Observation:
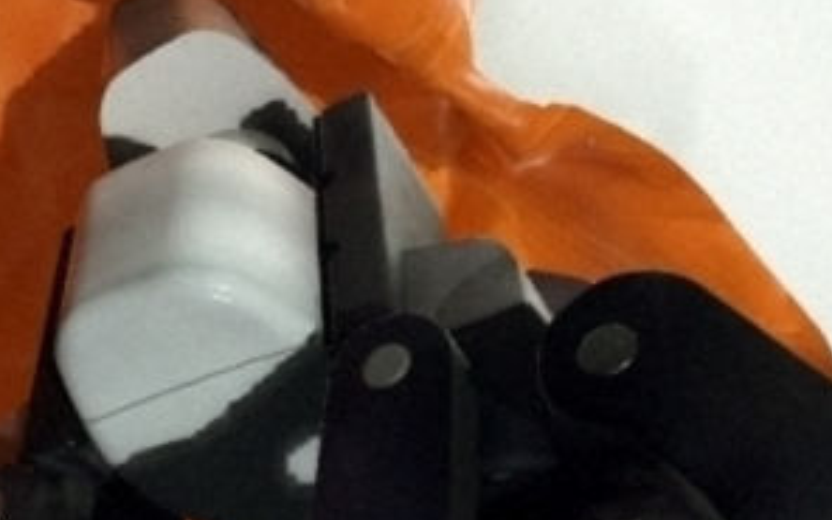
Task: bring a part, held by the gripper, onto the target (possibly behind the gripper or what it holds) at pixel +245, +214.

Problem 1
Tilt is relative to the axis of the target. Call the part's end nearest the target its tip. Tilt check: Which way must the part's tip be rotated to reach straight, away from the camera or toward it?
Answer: The tip must be rotated 20.7° away from the camera.

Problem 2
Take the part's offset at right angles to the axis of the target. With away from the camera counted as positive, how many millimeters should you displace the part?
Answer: -3.1 mm

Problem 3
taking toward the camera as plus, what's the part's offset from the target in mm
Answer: -3.1 mm

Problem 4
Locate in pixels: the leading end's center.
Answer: (247, 292)

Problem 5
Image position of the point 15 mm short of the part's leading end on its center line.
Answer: (244, 392)

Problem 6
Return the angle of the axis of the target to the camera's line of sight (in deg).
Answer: 18.4

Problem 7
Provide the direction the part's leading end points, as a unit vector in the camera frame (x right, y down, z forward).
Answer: [-0.01, -0.68, 0.73]

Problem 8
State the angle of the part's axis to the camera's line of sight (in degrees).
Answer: 44.8

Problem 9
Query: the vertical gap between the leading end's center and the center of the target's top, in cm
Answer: 1.81

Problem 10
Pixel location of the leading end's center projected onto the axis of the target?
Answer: (261, 261)

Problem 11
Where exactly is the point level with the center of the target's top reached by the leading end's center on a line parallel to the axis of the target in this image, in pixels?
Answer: (232, 242)
